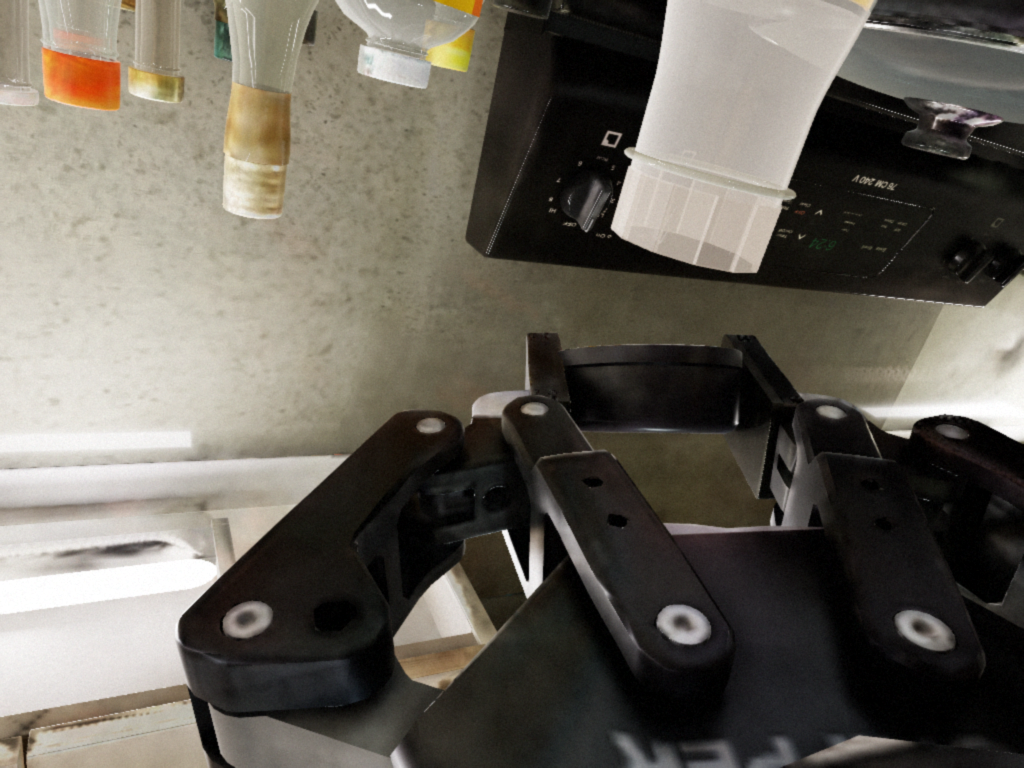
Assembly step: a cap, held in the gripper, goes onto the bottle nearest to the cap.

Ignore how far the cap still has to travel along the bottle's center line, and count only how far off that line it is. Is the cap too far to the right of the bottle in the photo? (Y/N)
N
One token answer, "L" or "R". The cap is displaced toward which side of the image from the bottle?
L
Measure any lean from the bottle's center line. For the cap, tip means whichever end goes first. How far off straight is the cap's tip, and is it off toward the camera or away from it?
23.7°, away from the camera
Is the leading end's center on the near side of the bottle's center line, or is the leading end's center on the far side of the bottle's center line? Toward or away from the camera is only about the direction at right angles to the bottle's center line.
Near side
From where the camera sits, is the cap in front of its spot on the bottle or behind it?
in front
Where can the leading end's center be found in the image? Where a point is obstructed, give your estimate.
(646, 352)
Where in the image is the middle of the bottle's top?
(684, 247)
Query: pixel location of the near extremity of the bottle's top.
(679, 261)
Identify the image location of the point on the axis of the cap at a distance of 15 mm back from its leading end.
(646, 419)
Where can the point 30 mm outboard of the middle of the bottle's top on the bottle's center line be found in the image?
(645, 361)
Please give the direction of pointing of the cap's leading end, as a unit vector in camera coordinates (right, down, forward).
[0.01, -1.00, 0.04]
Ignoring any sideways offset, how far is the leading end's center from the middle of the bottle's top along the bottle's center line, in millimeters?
21.9 mm
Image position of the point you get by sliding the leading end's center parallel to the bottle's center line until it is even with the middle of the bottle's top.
(677, 259)
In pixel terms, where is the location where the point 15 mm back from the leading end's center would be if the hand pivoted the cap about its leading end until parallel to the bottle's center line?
(626, 410)
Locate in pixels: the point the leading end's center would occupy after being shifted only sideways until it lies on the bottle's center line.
(655, 332)
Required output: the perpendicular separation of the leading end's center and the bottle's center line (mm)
17.3 mm
